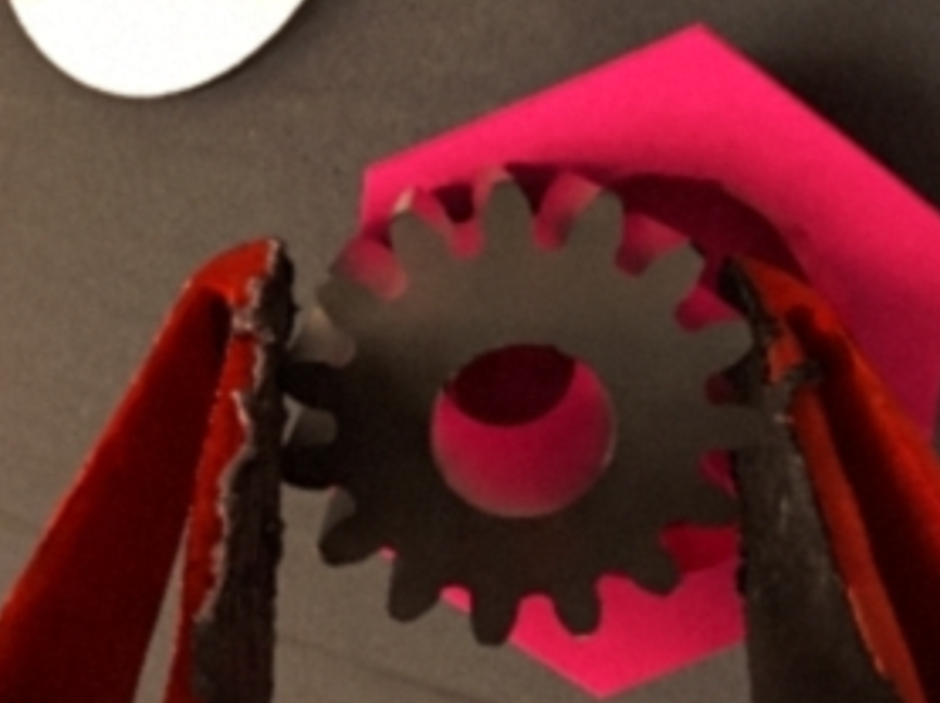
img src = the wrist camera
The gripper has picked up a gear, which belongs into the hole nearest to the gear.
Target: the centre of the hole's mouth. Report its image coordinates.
(657, 384)
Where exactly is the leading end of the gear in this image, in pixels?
(506, 359)
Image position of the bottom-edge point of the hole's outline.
(648, 579)
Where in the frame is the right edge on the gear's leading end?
(698, 354)
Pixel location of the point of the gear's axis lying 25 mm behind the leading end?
(523, 430)
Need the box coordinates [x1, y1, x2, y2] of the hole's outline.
[447, 174, 858, 578]
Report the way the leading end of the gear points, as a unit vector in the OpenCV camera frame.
[0.02, 0.01, 1.00]
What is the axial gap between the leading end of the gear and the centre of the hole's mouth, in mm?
1.8 mm
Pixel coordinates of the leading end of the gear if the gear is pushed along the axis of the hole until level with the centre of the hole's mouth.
(506, 356)
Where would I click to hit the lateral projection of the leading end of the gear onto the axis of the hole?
(660, 388)
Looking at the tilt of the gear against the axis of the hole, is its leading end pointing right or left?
Left
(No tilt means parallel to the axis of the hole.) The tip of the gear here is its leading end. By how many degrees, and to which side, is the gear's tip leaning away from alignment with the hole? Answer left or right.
3 degrees, left
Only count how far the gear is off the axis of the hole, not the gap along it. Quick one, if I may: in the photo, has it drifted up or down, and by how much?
Up, 3.4 mm
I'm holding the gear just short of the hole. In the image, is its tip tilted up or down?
Up
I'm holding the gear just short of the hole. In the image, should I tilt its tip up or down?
Down
